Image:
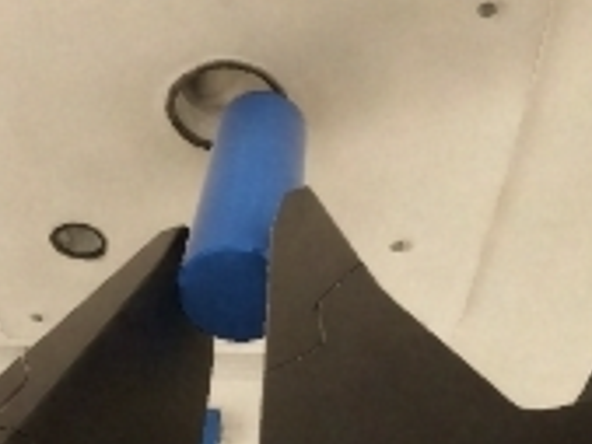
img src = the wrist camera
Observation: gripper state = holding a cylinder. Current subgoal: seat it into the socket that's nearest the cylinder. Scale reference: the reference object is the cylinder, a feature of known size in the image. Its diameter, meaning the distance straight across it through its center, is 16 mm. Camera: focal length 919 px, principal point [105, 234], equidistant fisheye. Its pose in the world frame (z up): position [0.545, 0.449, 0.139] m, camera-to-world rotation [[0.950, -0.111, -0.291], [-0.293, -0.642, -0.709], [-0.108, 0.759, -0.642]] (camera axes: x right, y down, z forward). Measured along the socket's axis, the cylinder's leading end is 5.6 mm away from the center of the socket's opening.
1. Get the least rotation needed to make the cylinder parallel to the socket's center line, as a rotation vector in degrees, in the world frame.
[17, 1, 0]

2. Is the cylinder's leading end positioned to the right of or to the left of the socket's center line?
Right

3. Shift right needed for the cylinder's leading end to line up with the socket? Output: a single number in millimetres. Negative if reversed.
-6.3

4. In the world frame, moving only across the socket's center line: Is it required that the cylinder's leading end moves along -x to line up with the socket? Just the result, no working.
Yes

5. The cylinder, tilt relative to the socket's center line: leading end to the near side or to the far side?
Far side

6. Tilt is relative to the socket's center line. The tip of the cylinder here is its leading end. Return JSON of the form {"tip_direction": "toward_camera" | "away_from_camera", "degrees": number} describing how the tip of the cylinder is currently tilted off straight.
{"tip_direction": "away_from_camera", "degrees": 16.8}

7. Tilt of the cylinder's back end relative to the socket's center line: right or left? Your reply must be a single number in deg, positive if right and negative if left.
-4.6

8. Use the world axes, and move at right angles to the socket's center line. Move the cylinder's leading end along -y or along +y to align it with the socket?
+y

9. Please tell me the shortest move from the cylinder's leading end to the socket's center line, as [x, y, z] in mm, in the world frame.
[-6.1, 1.5, 0.0]
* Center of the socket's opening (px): [226, 108]
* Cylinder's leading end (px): [262, 130]
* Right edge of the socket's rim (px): [278, 108]
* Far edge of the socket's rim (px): [227, 145]
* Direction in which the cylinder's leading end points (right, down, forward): [0.21, -0.53, 0.82]
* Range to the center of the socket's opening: 16.6 cm
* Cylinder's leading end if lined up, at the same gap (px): [226, 129]
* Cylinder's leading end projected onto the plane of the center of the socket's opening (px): [261, 109]
